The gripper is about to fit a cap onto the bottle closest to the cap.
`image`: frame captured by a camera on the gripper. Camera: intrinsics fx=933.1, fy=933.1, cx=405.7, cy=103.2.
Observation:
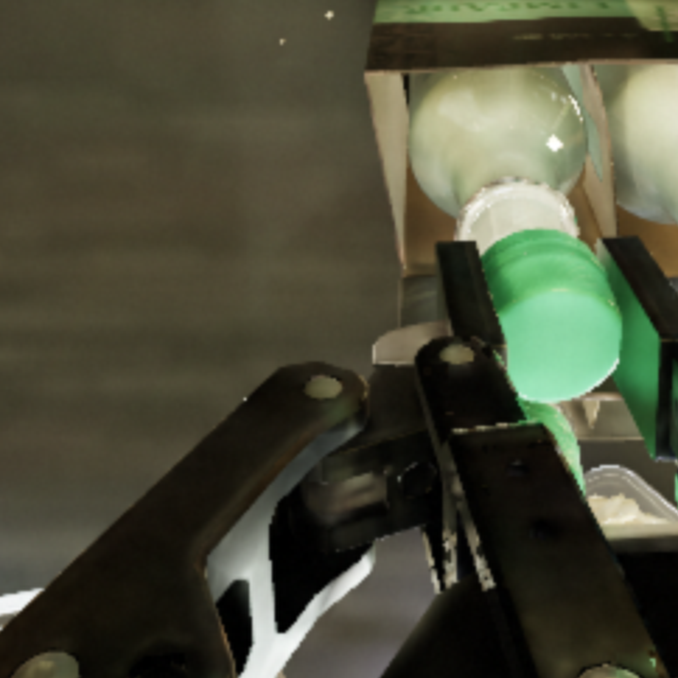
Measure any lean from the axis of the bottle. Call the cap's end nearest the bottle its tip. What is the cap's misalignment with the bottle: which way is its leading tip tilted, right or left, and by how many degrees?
Left, 3 degrees
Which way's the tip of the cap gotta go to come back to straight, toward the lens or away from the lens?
Away
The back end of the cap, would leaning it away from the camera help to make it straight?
No
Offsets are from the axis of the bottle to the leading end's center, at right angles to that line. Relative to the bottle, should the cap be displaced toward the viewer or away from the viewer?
Away from the viewer
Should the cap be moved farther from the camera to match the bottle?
Yes
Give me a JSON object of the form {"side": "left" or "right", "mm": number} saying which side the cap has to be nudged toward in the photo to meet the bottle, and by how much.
{"side": "left", "mm": 1.5}
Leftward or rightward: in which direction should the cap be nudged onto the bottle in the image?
Leftward
